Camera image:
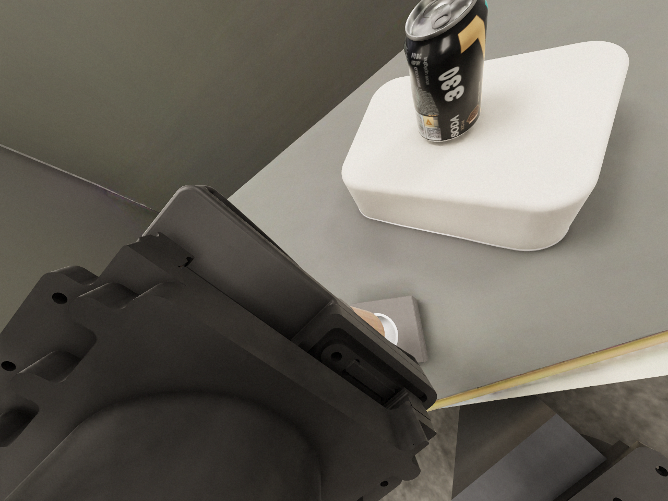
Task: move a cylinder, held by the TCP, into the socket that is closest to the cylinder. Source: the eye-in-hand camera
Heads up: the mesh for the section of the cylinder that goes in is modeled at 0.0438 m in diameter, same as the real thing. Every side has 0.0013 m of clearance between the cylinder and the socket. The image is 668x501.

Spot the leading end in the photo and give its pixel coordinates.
(362, 334)

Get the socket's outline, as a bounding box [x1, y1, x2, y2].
[361, 315, 395, 353]

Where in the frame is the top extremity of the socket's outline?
(376, 315)

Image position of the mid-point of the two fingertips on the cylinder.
(321, 326)

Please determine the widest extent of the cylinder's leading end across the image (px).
49 px

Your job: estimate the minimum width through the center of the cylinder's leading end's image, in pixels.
42 px

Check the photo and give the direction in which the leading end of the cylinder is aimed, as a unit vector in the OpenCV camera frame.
[0.50, 0.33, 0.80]

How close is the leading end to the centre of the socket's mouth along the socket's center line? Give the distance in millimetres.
Hard to tell at this size: about 64 to 96 mm. A closer look would settle it.

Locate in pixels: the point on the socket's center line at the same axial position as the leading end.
(348, 333)

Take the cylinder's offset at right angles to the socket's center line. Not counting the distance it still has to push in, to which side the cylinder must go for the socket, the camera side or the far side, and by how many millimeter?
To the far side, 14 mm.
